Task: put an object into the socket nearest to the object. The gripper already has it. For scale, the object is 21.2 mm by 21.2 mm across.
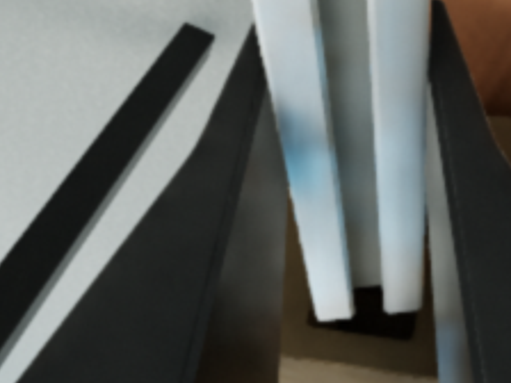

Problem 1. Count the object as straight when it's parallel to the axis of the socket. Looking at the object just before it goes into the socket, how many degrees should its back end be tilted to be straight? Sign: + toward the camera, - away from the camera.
-6°
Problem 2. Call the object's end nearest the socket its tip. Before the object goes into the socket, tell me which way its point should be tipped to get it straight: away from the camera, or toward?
Toward
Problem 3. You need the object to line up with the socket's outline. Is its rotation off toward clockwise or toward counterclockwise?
It's off toward counterclockwise.
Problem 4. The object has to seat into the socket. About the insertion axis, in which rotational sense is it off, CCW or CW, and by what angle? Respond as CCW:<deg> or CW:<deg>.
CCW:17
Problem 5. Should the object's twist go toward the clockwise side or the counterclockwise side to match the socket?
clockwise
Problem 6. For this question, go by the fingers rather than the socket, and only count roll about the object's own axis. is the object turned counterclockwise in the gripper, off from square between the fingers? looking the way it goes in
yes
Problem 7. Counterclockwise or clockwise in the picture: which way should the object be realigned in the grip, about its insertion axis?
clockwise
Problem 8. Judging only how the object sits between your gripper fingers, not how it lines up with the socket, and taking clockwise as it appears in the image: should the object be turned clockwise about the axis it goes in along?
Yes
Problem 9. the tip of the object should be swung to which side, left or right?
right
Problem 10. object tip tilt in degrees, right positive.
-4
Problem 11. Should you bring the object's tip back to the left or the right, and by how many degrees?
The right, 4°
